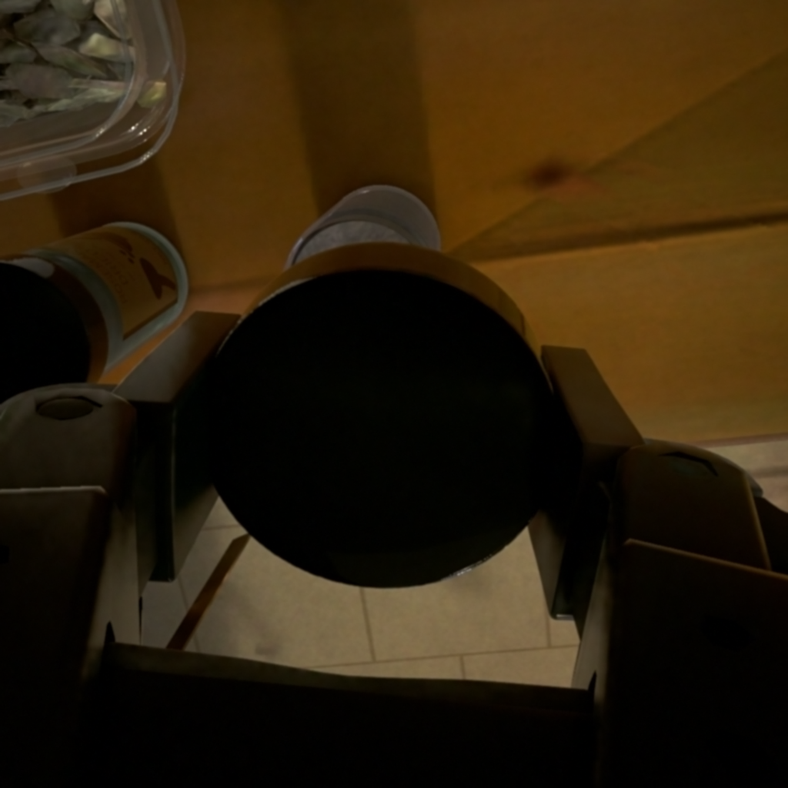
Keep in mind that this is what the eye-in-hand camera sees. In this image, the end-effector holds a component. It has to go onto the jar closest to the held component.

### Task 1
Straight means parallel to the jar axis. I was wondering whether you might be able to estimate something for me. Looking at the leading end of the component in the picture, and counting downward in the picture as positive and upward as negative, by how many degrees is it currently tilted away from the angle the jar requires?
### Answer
-6°
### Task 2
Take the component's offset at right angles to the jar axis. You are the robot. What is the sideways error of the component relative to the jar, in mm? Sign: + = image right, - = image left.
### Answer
+13 mm
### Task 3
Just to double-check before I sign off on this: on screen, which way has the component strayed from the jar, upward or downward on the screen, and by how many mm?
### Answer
Upward, 6 mm
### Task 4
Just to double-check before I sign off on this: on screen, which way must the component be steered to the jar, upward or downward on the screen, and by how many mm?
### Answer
Downward, 6 mm
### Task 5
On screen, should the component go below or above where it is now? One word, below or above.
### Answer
below
